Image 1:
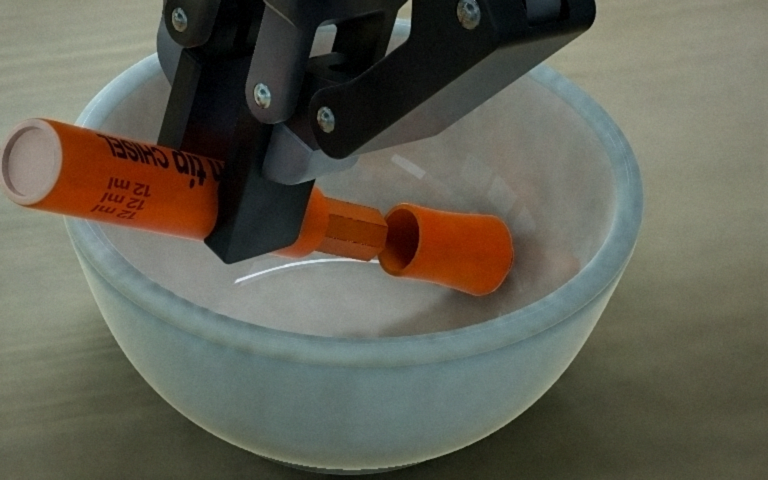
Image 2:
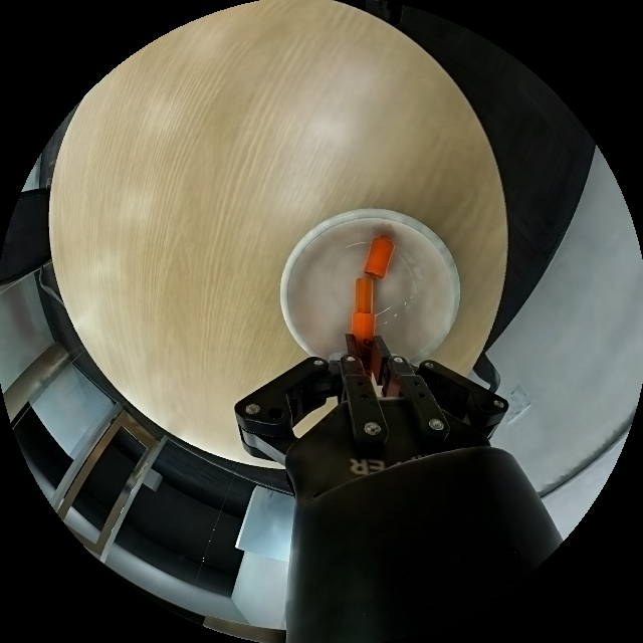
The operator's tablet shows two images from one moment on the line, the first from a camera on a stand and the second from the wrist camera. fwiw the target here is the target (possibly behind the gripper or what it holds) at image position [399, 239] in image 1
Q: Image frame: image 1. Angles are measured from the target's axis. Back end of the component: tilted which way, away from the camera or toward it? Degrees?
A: Toward the camera, 17°
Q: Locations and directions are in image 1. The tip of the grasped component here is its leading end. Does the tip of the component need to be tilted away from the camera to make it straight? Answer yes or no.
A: no
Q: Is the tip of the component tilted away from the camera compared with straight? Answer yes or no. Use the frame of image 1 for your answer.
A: yes
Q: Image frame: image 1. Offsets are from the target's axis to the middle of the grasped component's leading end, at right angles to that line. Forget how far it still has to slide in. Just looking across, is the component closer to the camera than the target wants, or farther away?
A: farther away
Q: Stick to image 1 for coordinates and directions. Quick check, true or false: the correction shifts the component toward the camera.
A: True
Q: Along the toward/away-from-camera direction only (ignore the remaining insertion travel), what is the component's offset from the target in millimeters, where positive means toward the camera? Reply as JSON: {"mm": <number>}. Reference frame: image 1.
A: {"mm": -6.1}
